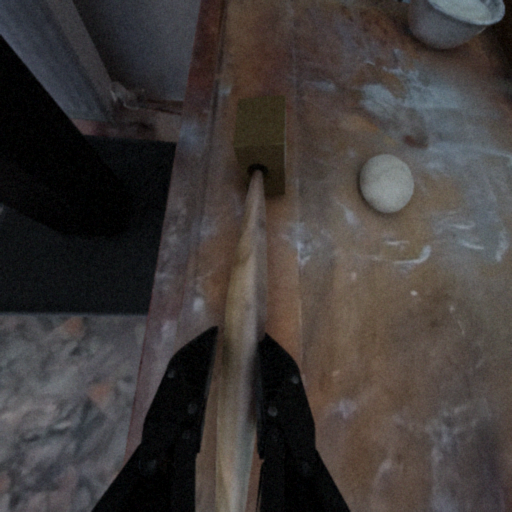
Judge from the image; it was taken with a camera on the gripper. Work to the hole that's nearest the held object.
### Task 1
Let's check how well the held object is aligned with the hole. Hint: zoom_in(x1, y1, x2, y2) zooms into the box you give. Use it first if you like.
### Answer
zoom_in(220, 130, 330, 240)
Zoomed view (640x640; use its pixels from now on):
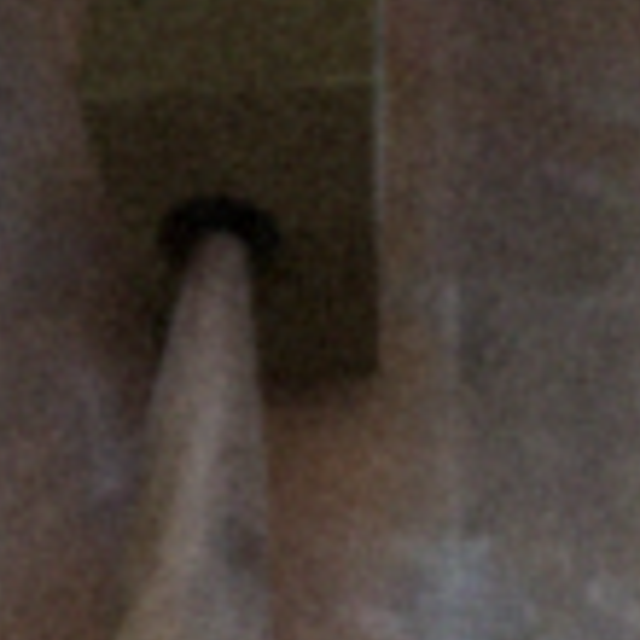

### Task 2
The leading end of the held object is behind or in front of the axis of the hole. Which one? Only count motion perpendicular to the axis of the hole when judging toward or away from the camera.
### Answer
in front
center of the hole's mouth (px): (219, 241)
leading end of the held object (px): (219, 240)
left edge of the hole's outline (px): (156, 236)
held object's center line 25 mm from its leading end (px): (208, 379)
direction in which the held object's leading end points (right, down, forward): [0.07, -0.97, 0.23]
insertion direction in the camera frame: [0.06, -0.95, 0.30]
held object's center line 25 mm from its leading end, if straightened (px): (210, 374)
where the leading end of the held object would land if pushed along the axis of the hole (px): (220, 230)
